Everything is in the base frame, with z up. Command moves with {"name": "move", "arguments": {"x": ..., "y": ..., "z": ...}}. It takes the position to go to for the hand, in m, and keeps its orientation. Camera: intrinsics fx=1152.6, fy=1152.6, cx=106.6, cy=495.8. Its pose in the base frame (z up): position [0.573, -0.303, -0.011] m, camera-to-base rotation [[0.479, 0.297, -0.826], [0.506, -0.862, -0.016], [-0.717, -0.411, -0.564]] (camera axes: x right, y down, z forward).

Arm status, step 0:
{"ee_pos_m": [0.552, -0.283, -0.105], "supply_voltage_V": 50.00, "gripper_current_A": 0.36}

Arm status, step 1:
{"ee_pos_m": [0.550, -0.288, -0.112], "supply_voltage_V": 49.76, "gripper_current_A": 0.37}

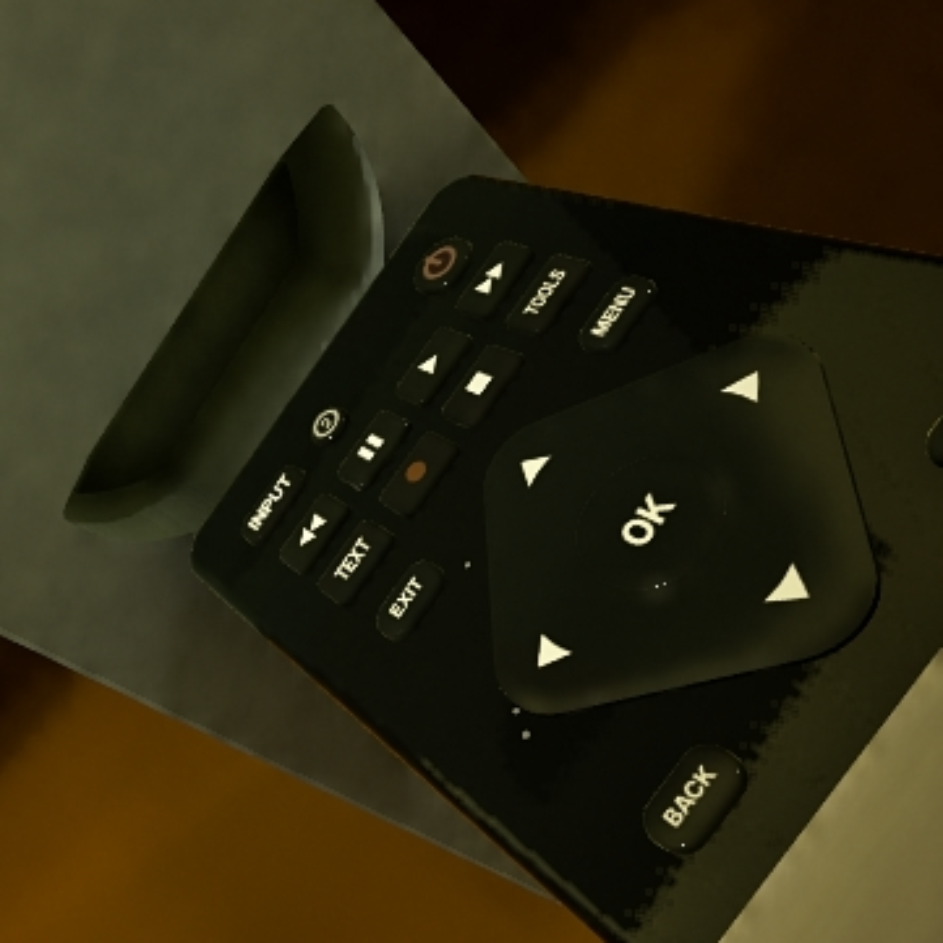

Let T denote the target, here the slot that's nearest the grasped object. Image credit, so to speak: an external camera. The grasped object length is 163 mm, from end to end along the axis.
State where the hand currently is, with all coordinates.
[0.550, -0.288, -0.112]

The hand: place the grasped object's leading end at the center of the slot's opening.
{"name": "move", "arguments": {"x": 0.543, "y": -0.290, "z": -0.099}}

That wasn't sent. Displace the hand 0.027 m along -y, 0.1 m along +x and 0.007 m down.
{"name": "move", "arguments": {"x": 0.650, "y": -0.315, "z": -0.119}}
